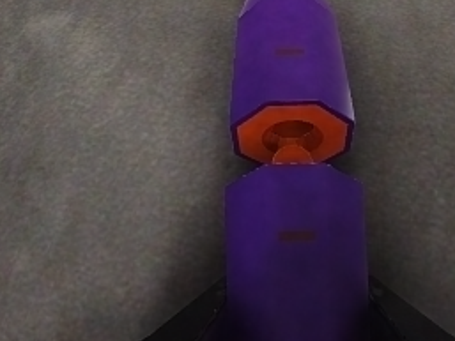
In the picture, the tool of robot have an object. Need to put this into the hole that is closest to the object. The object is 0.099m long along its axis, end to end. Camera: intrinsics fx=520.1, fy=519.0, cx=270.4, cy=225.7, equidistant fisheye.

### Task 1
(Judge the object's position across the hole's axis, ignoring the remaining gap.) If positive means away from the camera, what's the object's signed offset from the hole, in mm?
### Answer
-2 mm
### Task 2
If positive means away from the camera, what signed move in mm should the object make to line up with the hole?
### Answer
+2 mm
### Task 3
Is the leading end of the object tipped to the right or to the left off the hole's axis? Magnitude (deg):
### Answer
0.1° right
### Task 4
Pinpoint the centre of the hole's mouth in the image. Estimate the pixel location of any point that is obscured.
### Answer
(292, 138)
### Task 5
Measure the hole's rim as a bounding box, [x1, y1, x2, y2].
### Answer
[262, 121, 321, 154]
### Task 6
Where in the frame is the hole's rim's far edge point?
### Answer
(293, 154)
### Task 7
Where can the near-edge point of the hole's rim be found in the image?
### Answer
(291, 120)
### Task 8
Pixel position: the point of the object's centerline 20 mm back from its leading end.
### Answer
(294, 214)
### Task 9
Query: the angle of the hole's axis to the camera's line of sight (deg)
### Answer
55.9
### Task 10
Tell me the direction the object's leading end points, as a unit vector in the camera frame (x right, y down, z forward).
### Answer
[-0.02, -0.91, 0.41]
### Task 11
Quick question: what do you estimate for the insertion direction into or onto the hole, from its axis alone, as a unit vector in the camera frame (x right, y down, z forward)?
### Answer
[-0.02, -0.91, 0.41]
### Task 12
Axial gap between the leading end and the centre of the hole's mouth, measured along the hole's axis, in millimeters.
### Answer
4 mm
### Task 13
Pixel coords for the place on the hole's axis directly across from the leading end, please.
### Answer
(293, 151)
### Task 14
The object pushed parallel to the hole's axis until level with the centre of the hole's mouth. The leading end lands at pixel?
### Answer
(291, 135)
